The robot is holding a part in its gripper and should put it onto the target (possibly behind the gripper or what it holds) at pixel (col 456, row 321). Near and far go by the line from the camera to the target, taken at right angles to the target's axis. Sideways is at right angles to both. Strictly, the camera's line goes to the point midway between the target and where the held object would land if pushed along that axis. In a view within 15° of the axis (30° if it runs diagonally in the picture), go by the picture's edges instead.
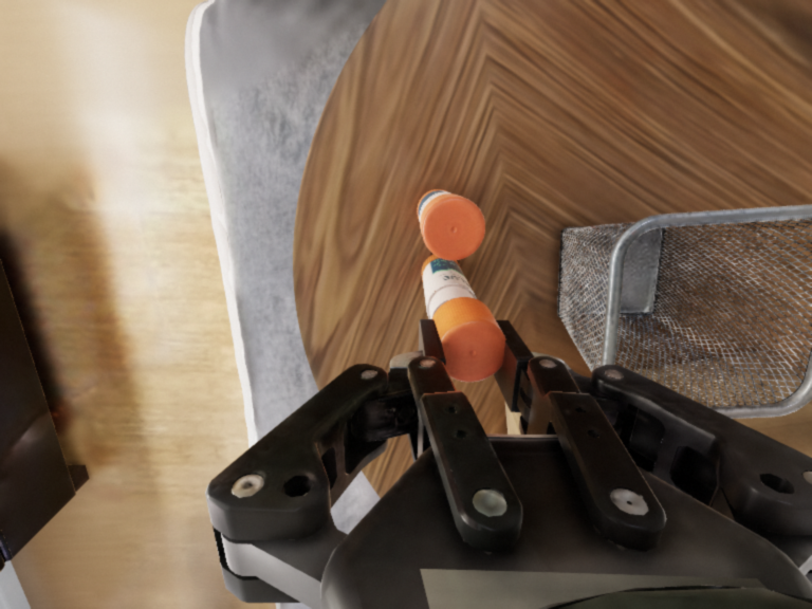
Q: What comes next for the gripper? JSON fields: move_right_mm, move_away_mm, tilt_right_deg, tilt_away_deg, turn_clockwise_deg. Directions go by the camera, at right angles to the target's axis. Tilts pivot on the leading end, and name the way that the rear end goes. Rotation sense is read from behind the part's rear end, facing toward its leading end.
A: {"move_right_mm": -1.6, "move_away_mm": 2.4, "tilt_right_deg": -1, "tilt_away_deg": -4, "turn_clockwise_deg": 0}
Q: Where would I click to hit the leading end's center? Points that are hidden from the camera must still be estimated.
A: (462, 326)
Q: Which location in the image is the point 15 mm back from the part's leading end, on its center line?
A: (468, 341)
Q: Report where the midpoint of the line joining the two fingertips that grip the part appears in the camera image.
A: (462, 340)
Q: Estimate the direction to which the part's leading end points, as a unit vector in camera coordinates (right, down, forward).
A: [-0.03, -0.37, 0.93]
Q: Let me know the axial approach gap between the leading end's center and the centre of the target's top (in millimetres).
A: 13 mm
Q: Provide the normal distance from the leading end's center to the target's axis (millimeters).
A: 3 mm
